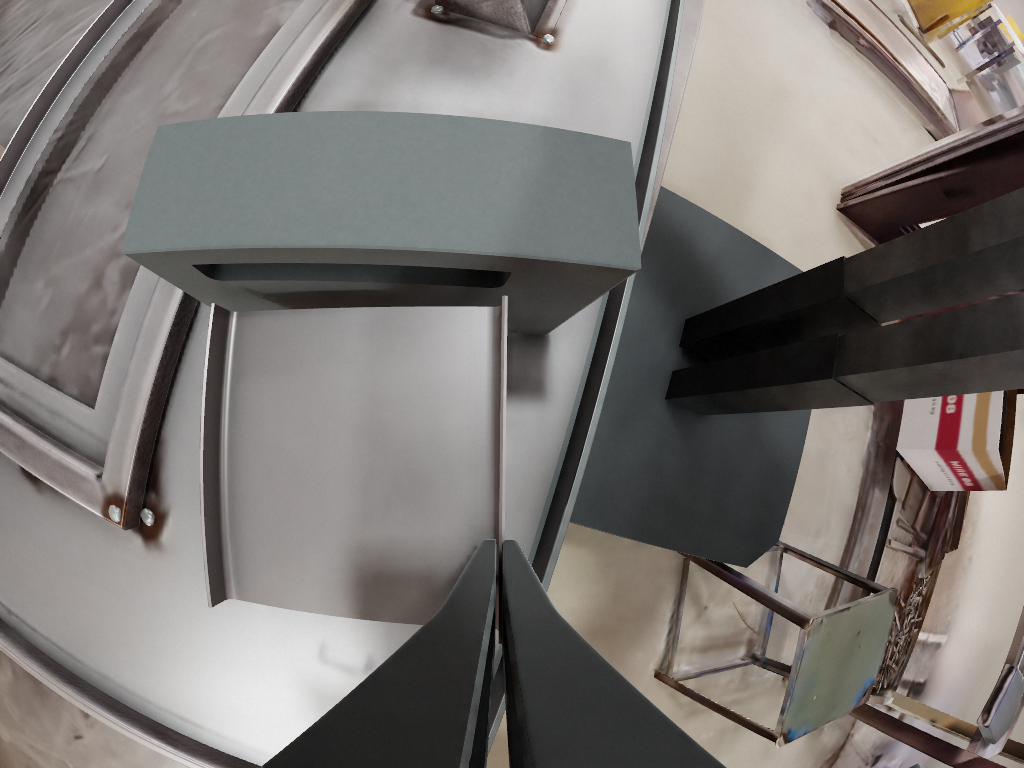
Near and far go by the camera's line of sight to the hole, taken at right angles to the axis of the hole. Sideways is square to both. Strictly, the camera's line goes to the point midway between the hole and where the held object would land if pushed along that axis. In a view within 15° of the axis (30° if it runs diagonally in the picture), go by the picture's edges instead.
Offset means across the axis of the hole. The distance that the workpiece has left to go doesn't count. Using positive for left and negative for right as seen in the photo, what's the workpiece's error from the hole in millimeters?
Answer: -1.6 mm
